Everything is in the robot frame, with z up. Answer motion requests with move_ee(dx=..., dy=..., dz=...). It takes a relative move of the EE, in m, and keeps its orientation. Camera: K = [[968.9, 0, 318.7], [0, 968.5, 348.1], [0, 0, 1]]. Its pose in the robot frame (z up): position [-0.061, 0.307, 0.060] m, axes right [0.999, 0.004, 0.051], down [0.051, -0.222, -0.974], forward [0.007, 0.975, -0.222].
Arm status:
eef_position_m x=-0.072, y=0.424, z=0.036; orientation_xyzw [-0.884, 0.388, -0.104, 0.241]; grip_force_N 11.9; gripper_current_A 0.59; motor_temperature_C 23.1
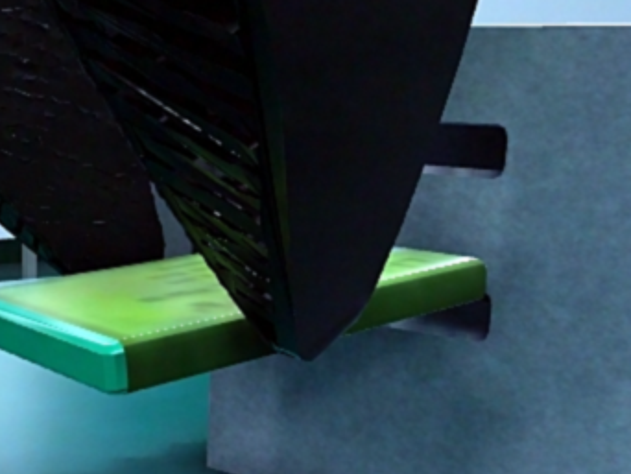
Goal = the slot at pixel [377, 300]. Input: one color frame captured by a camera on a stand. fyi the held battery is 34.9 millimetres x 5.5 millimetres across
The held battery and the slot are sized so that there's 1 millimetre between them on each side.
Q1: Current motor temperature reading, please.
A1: 23.1 C
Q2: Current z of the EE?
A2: 0.036
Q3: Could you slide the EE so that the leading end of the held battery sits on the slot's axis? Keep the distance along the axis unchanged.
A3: move_ee(dx=-0.005, dy=0.003, dz=-0.007)
